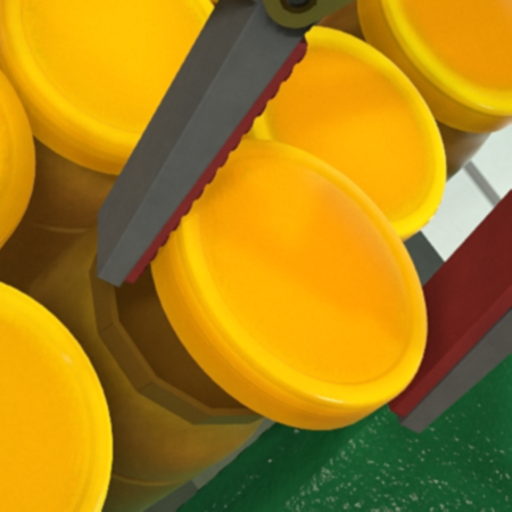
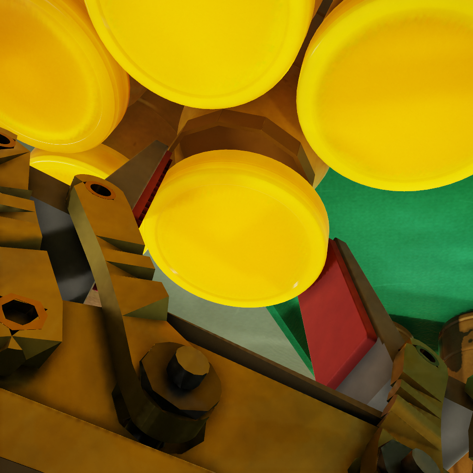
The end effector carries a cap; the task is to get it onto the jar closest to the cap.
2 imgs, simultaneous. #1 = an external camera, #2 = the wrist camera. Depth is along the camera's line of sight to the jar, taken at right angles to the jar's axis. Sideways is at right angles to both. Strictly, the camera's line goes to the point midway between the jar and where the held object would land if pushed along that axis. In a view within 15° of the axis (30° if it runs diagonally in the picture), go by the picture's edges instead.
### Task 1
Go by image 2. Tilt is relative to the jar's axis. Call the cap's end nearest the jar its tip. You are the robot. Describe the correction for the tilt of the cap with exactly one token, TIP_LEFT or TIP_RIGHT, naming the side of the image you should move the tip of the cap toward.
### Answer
TIP_RIGHT
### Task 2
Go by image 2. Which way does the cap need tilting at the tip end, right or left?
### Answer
Right
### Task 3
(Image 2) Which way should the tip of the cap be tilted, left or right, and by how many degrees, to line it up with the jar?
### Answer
Right, 2.9 degrees
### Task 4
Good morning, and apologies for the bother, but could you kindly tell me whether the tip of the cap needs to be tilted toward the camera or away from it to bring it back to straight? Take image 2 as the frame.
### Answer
Toward
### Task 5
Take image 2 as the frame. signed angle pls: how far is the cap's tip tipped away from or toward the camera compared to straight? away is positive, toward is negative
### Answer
+6.9°
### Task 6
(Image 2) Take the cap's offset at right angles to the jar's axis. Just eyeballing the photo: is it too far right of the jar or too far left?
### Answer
It's too far right.
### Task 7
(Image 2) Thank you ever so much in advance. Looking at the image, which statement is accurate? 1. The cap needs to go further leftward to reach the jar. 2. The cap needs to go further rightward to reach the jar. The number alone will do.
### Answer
1
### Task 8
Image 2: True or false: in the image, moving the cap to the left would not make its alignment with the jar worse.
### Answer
True
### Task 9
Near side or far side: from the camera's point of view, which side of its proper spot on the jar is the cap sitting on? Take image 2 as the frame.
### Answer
Far side
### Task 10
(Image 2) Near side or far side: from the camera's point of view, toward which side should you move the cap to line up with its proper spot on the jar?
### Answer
Near side
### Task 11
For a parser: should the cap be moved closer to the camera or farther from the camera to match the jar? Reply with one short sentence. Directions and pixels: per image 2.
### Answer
It should be moved closer to the camera.
